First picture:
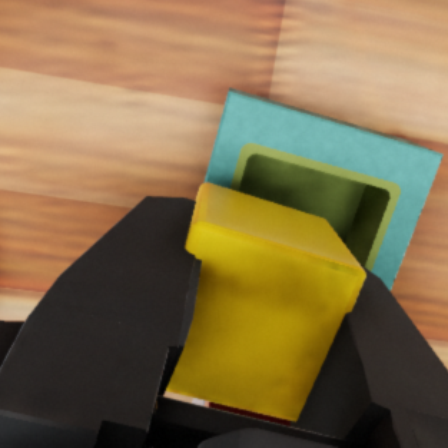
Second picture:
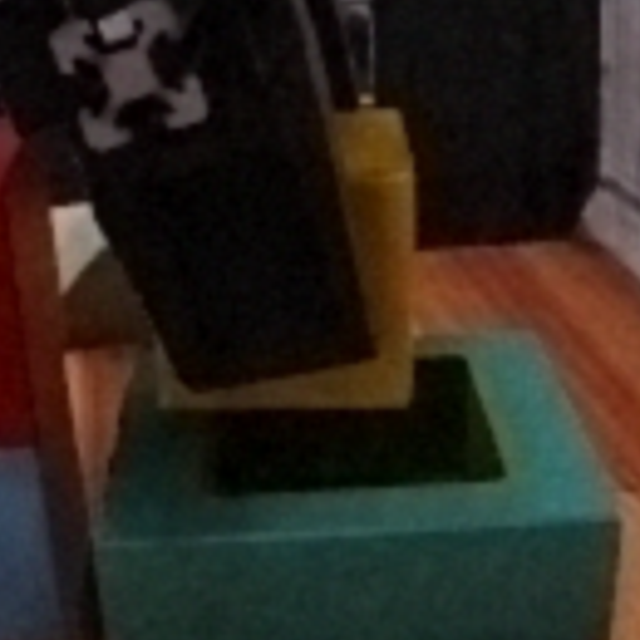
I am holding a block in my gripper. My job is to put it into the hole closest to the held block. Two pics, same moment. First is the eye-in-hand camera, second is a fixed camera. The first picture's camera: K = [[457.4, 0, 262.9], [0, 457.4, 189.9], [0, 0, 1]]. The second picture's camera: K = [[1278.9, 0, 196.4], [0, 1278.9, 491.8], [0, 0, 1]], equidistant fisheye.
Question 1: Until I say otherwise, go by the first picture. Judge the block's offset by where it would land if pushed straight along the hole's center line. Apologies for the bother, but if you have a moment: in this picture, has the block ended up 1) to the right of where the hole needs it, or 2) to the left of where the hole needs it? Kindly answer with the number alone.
2

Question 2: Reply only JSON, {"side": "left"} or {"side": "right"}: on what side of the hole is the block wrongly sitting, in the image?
{"side": "left"}

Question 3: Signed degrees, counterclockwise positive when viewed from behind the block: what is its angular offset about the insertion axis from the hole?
-3
